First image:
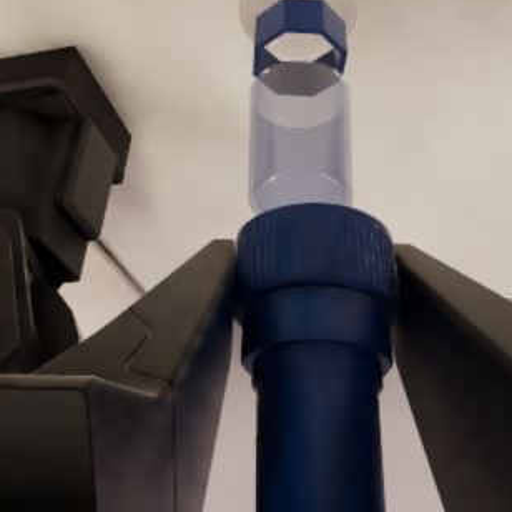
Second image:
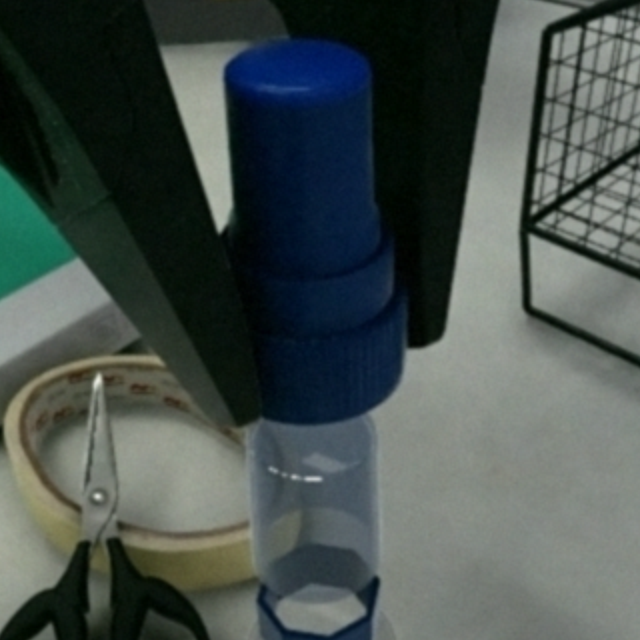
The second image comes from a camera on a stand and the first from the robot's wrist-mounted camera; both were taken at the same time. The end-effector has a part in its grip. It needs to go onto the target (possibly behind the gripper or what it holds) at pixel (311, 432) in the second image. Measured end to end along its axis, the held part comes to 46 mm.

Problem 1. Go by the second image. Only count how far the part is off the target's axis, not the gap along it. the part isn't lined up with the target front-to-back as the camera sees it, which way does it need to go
forward, toward the camera
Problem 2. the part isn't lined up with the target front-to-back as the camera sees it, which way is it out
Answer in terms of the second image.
back, away from the camera
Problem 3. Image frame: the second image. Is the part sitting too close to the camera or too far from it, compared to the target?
Too far
